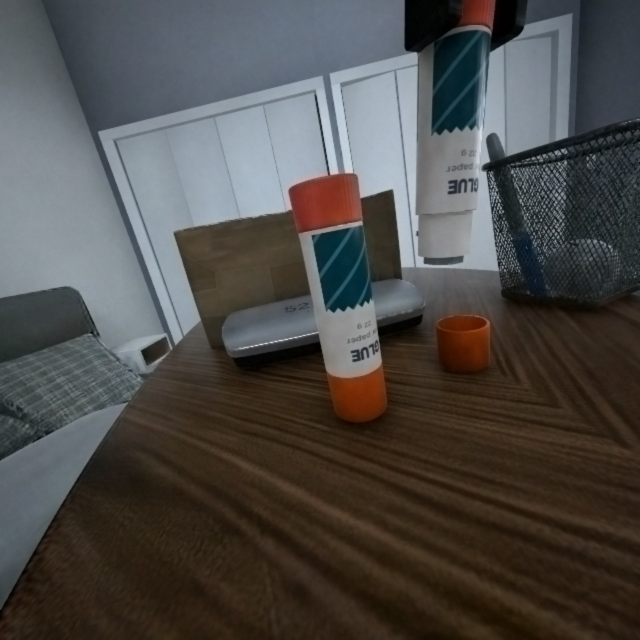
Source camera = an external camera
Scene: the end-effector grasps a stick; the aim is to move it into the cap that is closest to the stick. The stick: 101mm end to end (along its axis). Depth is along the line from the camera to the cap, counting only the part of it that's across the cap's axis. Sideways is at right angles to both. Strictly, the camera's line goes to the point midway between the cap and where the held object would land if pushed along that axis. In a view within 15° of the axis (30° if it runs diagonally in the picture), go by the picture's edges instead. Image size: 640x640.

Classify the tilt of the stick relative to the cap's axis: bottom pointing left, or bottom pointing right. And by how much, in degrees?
left, 6°
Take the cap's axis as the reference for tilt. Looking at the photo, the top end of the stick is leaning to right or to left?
right
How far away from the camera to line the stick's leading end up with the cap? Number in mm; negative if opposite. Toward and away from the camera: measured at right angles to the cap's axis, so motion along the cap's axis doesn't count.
+7.3
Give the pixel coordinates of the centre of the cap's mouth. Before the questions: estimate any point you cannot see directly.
(461, 323)
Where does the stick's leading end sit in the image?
(442, 261)
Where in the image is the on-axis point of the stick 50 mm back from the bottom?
(447, 146)
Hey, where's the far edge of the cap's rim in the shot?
(460, 315)
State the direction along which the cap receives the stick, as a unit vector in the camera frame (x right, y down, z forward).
[0.19, 0.94, 0.29]
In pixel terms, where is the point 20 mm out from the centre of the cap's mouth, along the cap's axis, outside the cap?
(459, 287)
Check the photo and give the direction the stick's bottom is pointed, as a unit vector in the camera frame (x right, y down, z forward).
[0.10, 0.94, 0.34]
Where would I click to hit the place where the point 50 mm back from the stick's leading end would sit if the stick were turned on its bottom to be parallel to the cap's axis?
(435, 149)
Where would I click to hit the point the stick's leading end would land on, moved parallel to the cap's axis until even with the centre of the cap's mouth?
(446, 328)
